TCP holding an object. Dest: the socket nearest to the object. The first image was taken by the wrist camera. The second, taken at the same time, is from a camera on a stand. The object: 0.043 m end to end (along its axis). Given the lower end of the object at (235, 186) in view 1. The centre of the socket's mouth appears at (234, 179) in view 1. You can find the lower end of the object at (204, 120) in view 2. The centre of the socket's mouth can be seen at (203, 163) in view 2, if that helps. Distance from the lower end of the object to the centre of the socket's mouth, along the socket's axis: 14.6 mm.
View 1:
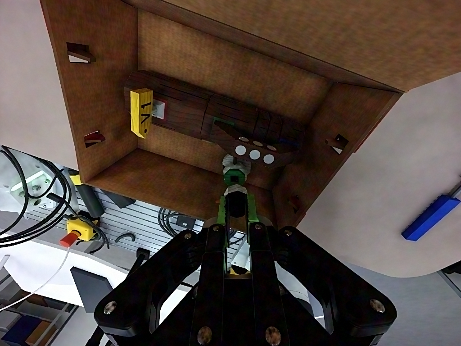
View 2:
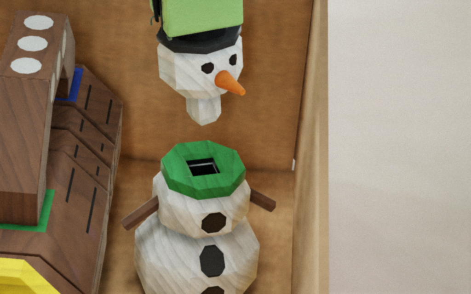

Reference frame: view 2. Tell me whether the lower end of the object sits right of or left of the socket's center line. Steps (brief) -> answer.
Leading end at (204, 120), socket at (203, 163)
Gap along the axis ≈ 14.6 mm
Pushed straight in, it lands at (201, 158)
Its miss has a component of 2.4 px left
Scale that way ≈ 3.16 px/mm
Offset = 2.4 / 3.16 = 0.8 mm
Answer: Left
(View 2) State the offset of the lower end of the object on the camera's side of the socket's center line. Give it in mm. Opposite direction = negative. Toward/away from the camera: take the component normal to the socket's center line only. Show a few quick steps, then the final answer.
View 2: leading end at (204, 120), socket at (203, 163)
View 1: leading end at (235, 186), socket at (234, 179)
Let g be the gap along the axis, d the offset away from view 2's camera, and s the offset to the right in view 2
s ≈ -0.8 mm
In view 2 it looks 13.5 mm out along the axis: 0.81 g + 0.59 d = 13.5
In view 1 it looks 2.9 mm across the axis (right is positive): 0.99 d - 0.14 s = 2.9
Solving: g = 14.6 mm, d = 2.8 mm
Answer: -2.8
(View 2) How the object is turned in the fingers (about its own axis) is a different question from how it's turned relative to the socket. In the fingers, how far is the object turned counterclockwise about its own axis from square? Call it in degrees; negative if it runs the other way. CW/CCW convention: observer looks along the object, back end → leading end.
16
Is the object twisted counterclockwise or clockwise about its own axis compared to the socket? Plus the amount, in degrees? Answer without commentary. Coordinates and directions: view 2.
16 degrees counterclockwise
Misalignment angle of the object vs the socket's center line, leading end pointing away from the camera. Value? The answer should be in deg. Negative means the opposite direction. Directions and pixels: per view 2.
-5
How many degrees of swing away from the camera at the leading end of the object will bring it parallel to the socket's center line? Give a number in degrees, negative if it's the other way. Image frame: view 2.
5
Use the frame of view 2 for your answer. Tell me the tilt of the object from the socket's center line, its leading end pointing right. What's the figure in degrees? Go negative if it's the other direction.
7
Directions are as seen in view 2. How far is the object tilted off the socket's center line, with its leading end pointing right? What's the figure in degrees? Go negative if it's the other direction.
7
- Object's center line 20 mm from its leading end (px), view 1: (236, 196)
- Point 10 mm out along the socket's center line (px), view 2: (205, 138)
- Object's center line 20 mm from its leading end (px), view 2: (200, 63)
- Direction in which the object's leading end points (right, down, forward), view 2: [0.04, 0.87, 0.50]
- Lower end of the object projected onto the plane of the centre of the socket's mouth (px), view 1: (236, 179)
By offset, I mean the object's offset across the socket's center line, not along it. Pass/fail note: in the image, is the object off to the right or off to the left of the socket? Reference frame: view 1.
Off to the right
